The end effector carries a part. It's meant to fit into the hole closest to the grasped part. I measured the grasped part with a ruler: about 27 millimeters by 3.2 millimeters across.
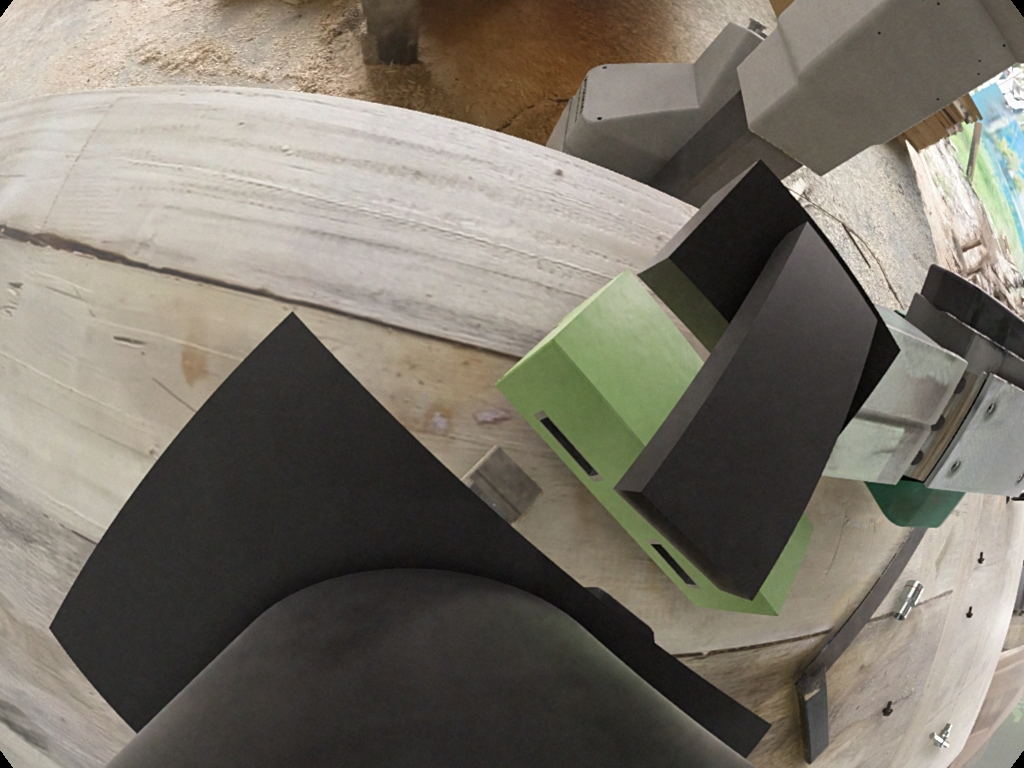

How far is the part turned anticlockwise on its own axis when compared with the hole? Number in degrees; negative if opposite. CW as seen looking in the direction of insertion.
6

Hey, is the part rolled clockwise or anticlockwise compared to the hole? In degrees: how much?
6° anticlockwise

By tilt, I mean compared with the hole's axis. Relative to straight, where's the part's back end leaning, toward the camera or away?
It's leaning toward the camera.

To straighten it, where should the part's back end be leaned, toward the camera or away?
It should be leaned away from the camera.

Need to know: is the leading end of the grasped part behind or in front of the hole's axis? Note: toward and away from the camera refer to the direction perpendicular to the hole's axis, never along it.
behind

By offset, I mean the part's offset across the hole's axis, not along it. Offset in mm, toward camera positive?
-10.8 mm

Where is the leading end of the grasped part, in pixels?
[519, 468]

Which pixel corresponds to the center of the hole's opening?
[569, 447]

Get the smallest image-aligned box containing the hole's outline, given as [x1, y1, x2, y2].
[539, 416, 599, 476]

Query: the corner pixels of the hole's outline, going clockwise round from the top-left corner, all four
[539, 420], [547, 416], [599, 474], [589, 476]

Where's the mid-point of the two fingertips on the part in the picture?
[417, 576]

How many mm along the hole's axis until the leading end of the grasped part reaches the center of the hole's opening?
15.9 mm

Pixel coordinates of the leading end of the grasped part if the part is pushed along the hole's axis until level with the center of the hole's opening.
[544, 442]

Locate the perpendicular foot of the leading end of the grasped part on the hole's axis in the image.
[544, 476]

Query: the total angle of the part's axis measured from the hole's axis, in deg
4
